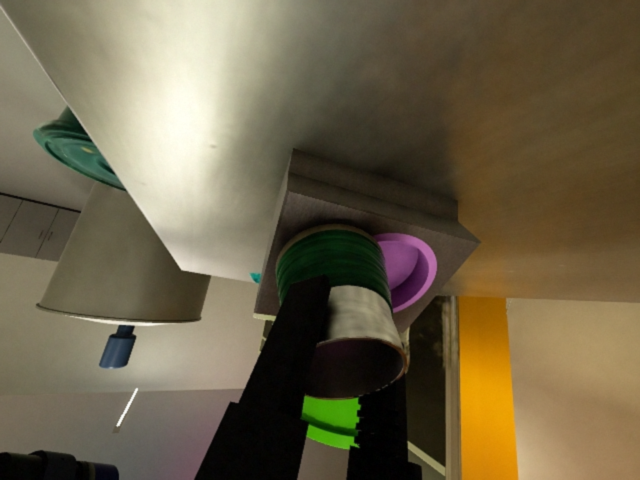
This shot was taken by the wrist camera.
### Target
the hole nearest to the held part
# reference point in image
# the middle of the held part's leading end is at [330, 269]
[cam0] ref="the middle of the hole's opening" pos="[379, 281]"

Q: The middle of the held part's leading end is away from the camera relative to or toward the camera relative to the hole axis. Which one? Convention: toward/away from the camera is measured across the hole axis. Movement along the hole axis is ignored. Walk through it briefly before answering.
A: Leading end at [330, 269], hole at [379, 281]
Gap along the axis ≈ 5.1 mm
Pushed straight in, it lands at [329, 263]
Its miss has a component of 31.1 px toward the camera
Scale that way ≈ 1.24 px/mm
Offset = 31.1 / 1.24 = 25.1 mm
So: toward

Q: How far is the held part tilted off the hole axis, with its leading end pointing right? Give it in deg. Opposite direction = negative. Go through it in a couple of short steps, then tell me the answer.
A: Leading end at [330, 269]
50 mm back along its center line: [344, 363]
If it were straight, that would be at [347, 363]
The difference has a component of 2.3 px left
At about 2.76 px/mm, that's 2.3 / 2.76 = 0.8 mm
Its back end leans asin(0.8 / 50) = 1° that way, so its leading end points right
So: 1

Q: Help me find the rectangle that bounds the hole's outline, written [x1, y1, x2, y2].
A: [330, 240, 428, 313]

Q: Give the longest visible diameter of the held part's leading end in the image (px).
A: 108

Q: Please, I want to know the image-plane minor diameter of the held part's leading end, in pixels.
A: 81

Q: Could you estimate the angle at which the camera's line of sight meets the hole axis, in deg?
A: 48
